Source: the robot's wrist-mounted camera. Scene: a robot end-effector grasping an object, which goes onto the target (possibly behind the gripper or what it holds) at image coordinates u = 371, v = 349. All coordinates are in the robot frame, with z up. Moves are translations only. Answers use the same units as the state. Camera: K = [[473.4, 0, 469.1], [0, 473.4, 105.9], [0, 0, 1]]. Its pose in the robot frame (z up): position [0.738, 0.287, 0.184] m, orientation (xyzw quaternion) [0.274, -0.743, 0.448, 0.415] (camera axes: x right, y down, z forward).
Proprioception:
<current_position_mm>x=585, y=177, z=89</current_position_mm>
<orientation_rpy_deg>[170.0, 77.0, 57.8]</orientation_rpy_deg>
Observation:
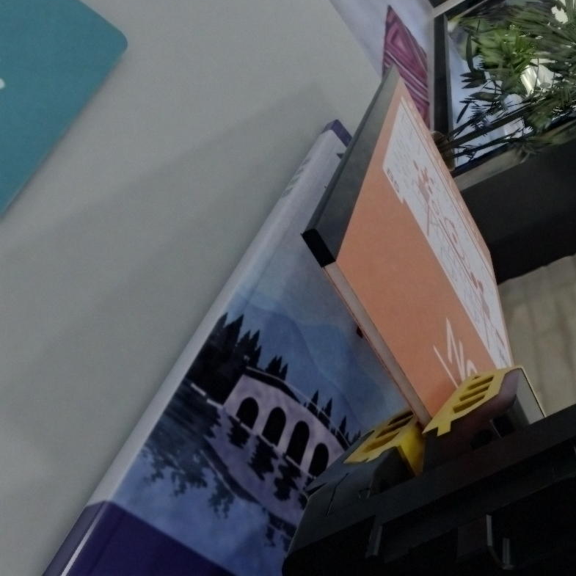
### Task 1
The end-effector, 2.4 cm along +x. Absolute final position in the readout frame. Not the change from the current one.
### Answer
x=609, y=177, z=89

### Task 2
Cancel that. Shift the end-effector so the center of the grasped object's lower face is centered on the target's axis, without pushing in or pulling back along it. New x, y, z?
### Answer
x=556, y=198, z=89
